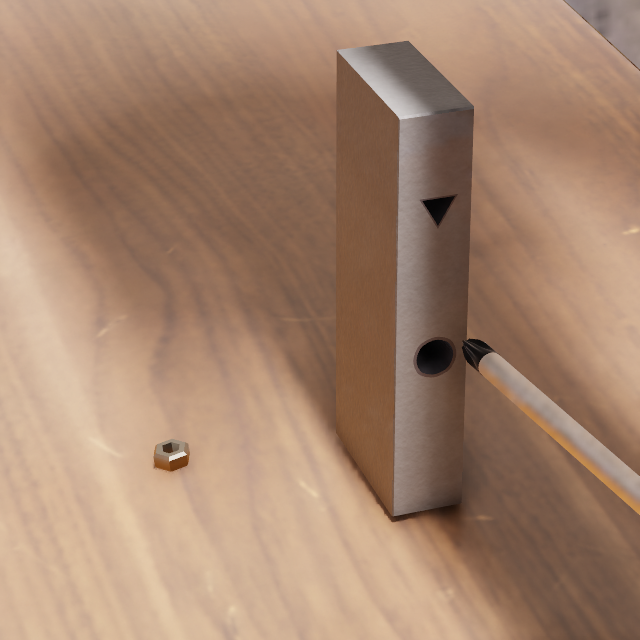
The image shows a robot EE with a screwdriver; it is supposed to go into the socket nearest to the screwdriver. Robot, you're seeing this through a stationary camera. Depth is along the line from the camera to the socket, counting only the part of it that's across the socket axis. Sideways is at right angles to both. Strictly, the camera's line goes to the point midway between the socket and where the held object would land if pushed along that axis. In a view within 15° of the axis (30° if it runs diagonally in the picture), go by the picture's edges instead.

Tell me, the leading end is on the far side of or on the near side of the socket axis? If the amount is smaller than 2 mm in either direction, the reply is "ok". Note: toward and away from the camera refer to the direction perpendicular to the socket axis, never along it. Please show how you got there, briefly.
Leading end at (466, 343), socket at (434, 357)
Gap along the axis ≈ 9.8 mm
Pushed straight in, it lands at (450, 324)
Its miss has a component of 16.1 px to the near side
Scale that way ≈ 3.44 px/mm
Offset = 16.1 / 3.44 = 4.7 mm
=> near side
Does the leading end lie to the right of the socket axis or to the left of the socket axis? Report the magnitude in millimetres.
right, 7.7 mm
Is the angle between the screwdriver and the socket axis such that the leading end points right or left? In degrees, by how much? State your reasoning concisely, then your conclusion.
Leading end at (466, 343)
50 mm back along its center line: (580, 444)
If it were straight, that would be at (554, 451)
The difference has a component of 25.0 px right
At about 4.68 px/mm, that's 25.0 / 4.68 = 5.3 mm
Its rear end leans asin(5.3 / 50) = 6° that way, so its leading end points left
=> left, 6°
